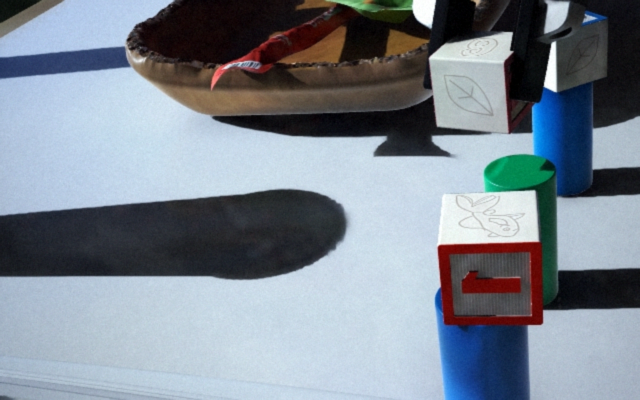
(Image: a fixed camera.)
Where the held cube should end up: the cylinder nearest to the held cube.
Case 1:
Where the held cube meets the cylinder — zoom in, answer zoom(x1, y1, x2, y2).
zoom(370, 10, 610, 250)
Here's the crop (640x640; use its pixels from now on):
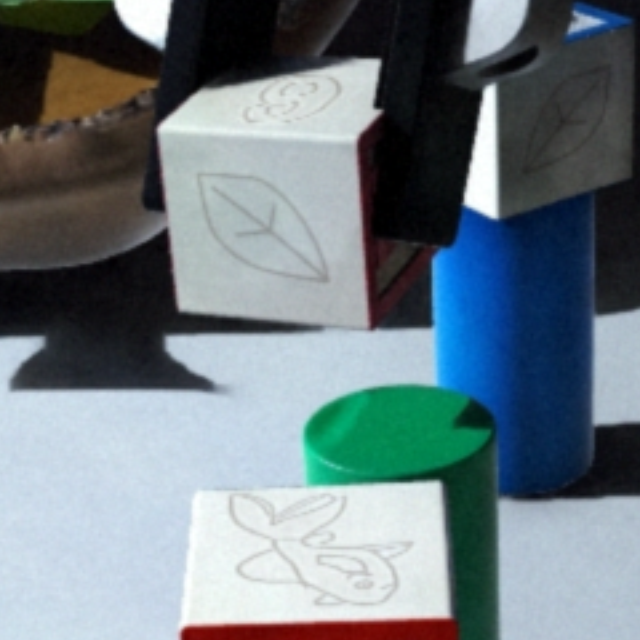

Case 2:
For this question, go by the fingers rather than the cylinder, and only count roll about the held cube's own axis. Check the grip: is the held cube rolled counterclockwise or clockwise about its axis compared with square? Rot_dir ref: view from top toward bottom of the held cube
counterclockwise

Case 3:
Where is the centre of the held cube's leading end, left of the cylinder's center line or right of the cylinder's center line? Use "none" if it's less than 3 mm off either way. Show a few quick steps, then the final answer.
Bottom at (311, 280), cylinder at (398, 427)
Gap along the axis ≈ 22.1 mm
Pushed straight on, it lands at (318, 410)
Its miss has a component of 80.2 px left
Scale that way ≈ 6.68 px/mm
Offset = 80.2 / 6.68 = 12.0 mm
Answer: left

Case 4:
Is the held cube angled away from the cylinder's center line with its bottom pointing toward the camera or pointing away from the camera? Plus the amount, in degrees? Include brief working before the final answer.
Bottom at (311, 280)
30 mm back along its center line: (297, 92)
If it were straight, that would be at (302, 90)
The difference has a component of 1.5 px toward the camera
At about 2.4 px/mm, that's 1.5 / 2.4 = 0.6 mm
Its top leans asin(0.6 / 30) = 1° that way, so its bottom points away from the camera
Answer: away, 1°

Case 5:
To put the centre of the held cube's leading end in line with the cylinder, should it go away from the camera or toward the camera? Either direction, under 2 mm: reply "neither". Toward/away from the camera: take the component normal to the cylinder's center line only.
toward

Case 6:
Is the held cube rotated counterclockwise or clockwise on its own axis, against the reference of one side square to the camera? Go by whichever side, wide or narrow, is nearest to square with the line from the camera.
clockwise

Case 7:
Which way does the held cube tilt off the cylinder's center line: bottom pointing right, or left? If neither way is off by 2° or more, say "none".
none

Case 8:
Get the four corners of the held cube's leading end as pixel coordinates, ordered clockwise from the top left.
(255, 232), (444, 247), (373, 335), (177, 314)

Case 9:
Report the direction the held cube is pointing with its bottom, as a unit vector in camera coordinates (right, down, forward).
[0.17, 0.85, 0.49]

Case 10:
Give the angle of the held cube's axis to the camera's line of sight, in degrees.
64°
